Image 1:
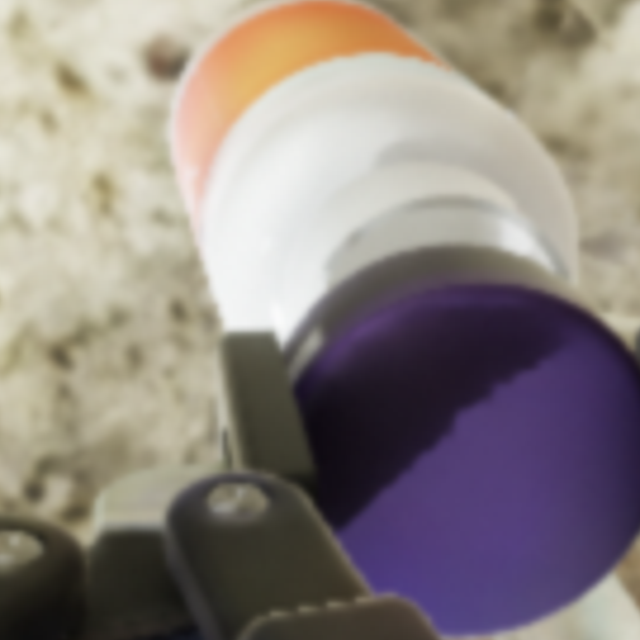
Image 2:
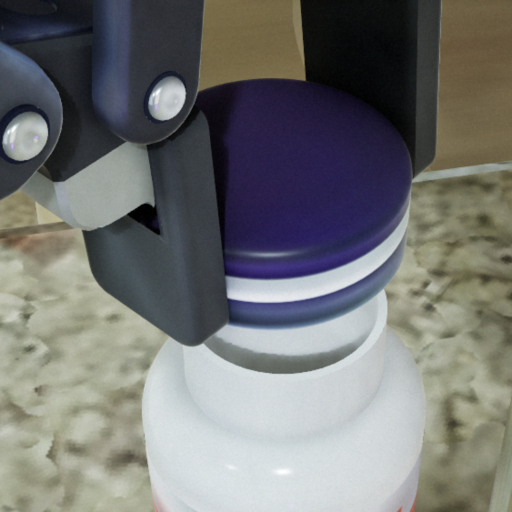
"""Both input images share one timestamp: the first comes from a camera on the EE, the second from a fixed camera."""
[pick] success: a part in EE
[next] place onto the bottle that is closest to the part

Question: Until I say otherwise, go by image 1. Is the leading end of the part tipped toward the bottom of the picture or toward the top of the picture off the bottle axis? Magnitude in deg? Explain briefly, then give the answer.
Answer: Leading end at (442, 411)
10 mm back along its center line: (464, 453)
If it were straight, that would be at (466, 452)
The difference has a component of 0.7 px toward the bottom of the picture
At about 8.74 px/mm, that's 0.7 / 8.74 = 0.1 mm
Its rear end leans asin(0.1 / 10) = 1° that way, so its leading end points toward the top of the picture
Final answer: 1° up
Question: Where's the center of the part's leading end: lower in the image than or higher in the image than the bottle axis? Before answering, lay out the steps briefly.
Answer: Leading end at (442, 411), bottle at (440, 328)
Gap along the axis ≈ 19.0 mm
Pushed straight on, it lands at (404, 346)
Its miss has a component of 17.4 px toward the bottom of the picture
Scale that way ≈ 7.62 px/mm
Offset = 17.4 / 7.62 = 2.3 mm
Final answer: Lower
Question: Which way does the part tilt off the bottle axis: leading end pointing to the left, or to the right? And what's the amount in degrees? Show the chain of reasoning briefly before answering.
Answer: Leading end at (442, 411)
10 mm back along its center line: (464, 453)
If it were straight, that would be at (466, 452)
The difference has a component of 1.7 px to the left
At about 9.41 px/mm, that's 1.7 / 9.41 = 0.2 mm
Its rear end leans asin(0.2 / 10) = 1° that way, so its leading end points to the right
Final answer: 1° right
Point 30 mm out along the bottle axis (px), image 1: (511, 435)
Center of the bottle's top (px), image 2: (284, 303)
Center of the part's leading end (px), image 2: (272, 235)
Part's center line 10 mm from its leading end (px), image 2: (270, 183)
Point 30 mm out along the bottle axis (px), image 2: (282, 156)
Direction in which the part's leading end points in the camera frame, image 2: [-0.02, 0.67, 0.74]
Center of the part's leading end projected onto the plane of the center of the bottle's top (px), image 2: (274, 324)
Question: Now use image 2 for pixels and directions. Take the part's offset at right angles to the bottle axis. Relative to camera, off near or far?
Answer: Near
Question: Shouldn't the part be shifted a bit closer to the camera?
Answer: No
